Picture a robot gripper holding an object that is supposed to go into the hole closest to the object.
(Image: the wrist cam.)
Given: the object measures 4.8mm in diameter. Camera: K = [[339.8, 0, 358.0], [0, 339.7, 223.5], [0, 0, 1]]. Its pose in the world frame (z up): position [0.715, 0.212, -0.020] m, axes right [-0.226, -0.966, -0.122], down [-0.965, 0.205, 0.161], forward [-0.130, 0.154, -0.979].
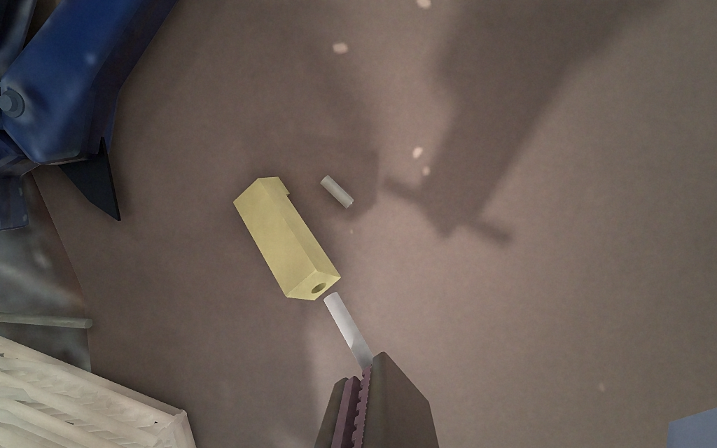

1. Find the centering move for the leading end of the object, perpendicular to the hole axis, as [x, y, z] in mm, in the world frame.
[-3.2, 2.1, -3.0]
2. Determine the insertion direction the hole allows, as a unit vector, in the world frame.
[0.75, 0.45, -0.48]
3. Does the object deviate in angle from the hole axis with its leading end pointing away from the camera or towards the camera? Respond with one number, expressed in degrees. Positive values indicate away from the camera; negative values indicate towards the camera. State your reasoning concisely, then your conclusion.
Leading end at [330, 296]
20 mm back along its center line: [363, 355]
If it were straight, that would be at [366, 352]
The difference has a component of 1.1 px away from the camera
At about 0.54 px/mm, that's 1.1 / 0.54 = 2.0 mm
Its back end leans asin(2.0 / 20) = 6° that way, so its leading end points towards the camera
Final answer: -6
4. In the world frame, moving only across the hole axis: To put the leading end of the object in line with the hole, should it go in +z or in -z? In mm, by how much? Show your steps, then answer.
Move right ≈ -1.7 mm, along [0.29, -0.88, -0.37]
Move away from the camera ≈ 4.6 mm, along [-0.59, 0.14, -0.80]
z: -1.7 × -0.37 + 4.6 × -0.8 = -3.1 mm
Final answer: 3.1 mm -z
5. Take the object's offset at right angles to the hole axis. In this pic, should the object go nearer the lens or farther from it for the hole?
Farther
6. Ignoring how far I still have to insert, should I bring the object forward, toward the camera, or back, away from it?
I should bring it back.
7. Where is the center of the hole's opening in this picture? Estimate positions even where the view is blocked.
[318, 288]
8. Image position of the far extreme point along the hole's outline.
[320, 290]
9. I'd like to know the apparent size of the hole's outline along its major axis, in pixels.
18
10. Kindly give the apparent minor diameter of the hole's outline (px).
6
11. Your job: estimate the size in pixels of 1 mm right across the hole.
3.1
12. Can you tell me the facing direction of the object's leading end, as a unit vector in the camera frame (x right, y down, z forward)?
[-0.51, -0.78, 0.36]
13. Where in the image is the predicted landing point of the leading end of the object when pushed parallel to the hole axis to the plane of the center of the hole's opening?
[320, 280]
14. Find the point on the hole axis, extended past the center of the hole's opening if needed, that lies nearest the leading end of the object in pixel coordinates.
[328, 303]
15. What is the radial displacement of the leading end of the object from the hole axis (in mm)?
4.9
